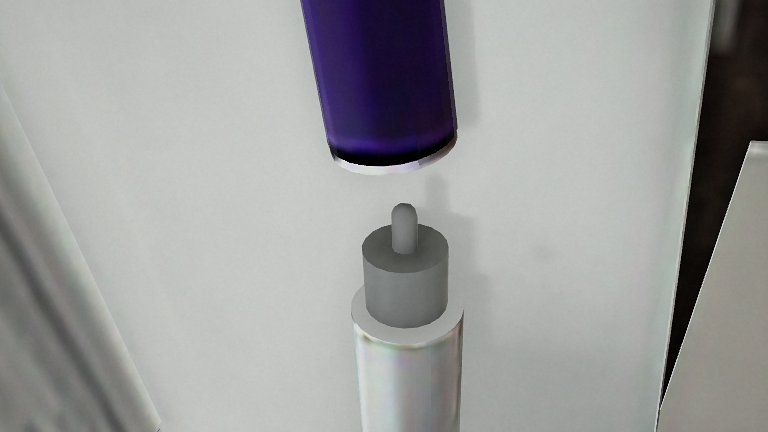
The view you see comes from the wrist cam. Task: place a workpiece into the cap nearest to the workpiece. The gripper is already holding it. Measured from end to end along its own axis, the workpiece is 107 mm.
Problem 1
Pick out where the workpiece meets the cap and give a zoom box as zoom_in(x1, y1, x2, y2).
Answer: zoom_in(280, 2, 710, 432)
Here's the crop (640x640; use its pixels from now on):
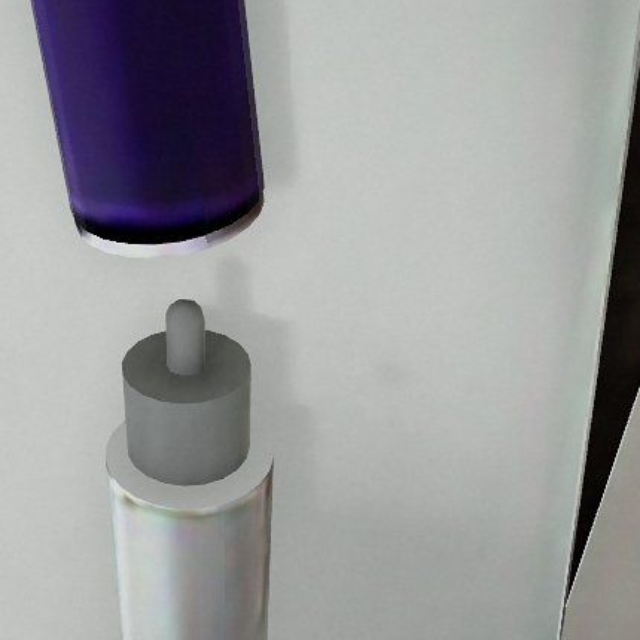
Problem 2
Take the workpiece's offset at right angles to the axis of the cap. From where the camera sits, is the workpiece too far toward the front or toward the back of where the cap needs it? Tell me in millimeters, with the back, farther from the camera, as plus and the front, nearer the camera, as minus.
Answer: -2 mm
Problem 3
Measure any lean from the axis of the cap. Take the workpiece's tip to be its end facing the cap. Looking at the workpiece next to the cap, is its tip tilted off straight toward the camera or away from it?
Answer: Its tip is tilted off away from the camera.
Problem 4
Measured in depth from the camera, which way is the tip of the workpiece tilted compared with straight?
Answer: Away from the camera
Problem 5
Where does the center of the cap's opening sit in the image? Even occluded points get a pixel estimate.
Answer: [168, 206]
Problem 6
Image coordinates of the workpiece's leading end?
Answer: [184, 301]
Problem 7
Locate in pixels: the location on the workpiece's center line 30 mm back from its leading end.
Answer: [192, 601]
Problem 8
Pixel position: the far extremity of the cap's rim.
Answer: [163, 170]
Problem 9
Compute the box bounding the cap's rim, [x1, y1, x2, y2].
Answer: [90, 168, 248, 249]
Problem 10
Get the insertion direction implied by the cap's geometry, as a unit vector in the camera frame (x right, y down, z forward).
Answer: [-0.14, -0.81, -0.57]
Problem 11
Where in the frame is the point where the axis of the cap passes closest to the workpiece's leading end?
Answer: [180, 287]
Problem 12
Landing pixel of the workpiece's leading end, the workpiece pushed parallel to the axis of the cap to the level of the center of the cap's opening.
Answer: [172, 219]
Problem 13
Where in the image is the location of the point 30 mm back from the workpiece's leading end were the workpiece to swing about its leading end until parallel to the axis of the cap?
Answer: [226, 589]
